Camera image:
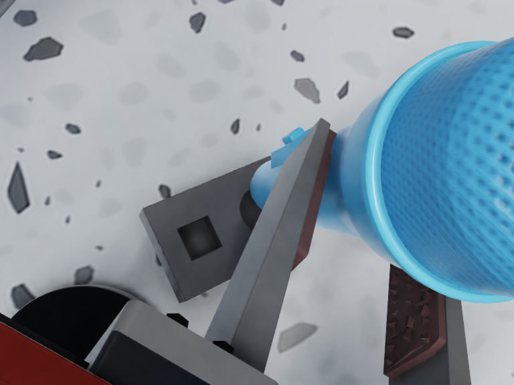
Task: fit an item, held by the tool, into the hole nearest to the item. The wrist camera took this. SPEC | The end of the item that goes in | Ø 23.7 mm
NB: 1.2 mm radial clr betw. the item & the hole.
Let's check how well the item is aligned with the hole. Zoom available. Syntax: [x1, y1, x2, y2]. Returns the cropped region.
[160, 100, 330, 270]
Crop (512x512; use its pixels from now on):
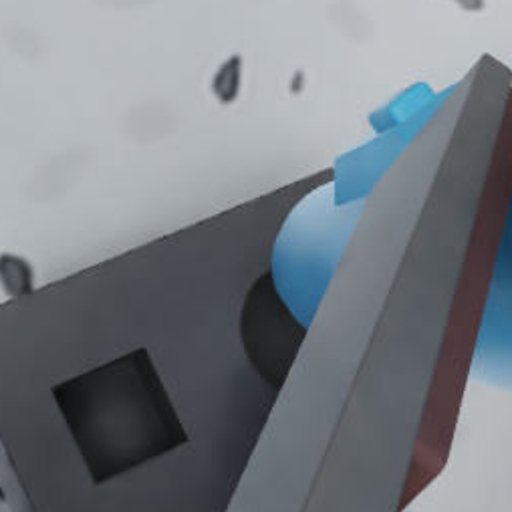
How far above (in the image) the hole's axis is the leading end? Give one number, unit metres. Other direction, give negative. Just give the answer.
0.0112
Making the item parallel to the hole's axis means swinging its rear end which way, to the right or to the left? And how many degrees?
Right, 6 degrees
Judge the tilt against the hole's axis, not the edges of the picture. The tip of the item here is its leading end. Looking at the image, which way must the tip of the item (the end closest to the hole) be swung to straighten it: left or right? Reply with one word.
left
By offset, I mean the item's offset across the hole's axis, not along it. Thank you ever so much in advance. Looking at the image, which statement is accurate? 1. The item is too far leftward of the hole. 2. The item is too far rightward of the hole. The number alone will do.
2
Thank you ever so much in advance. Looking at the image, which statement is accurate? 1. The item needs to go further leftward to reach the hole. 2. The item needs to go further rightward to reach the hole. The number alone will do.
1
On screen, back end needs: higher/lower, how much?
Higher, 13°
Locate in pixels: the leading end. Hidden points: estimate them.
(330, 264)
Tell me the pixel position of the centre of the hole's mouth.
(308, 328)
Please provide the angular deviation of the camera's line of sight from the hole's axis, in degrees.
22 degrees
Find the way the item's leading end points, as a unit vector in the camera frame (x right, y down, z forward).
[-0.19, 0.01, 0.98]
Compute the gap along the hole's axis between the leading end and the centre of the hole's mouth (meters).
0.0046 m
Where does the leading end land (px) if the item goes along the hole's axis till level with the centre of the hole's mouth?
(322, 270)
